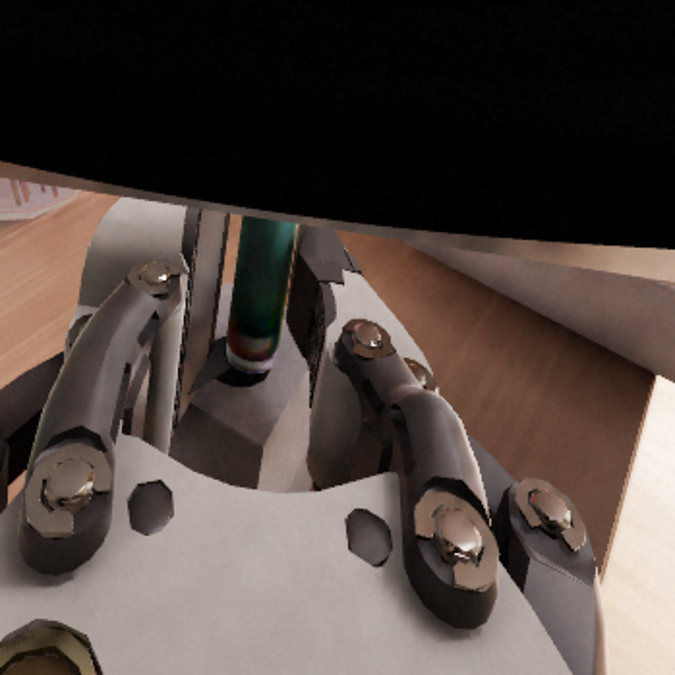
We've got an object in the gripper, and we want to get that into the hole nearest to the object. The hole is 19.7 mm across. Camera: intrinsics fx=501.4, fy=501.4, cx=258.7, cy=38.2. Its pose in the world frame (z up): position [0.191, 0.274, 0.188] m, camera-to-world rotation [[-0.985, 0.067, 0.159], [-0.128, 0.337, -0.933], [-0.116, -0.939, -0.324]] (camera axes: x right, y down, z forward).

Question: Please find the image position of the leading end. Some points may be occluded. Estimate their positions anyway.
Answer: (250, 354)
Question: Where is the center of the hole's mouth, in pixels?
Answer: (237, 359)
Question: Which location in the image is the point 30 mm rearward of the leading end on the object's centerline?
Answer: (264, 258)
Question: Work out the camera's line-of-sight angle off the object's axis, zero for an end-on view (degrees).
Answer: 51°
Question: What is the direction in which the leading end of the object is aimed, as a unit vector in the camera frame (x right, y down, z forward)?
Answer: [-0.13, 0.98, 0.12]
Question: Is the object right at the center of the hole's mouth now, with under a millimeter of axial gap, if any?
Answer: Yes
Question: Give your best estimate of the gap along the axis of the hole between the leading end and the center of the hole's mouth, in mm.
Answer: 0.7 mm
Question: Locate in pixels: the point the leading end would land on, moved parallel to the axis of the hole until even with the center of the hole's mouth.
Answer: (250, 356)
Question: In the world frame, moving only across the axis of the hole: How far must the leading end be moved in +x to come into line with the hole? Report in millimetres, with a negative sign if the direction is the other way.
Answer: 3.2
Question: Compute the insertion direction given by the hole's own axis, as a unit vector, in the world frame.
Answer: [0.22, 0.24, -0.95]
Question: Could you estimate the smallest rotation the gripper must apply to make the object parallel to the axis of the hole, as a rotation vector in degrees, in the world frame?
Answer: [0, 0, 0]
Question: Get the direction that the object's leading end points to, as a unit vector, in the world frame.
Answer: [0.21, 0.24, -0.95]
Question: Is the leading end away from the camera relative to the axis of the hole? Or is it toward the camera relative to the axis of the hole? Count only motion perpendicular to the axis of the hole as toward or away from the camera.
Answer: Away
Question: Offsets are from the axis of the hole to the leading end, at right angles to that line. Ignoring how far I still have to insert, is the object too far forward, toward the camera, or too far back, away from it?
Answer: It's too far back.
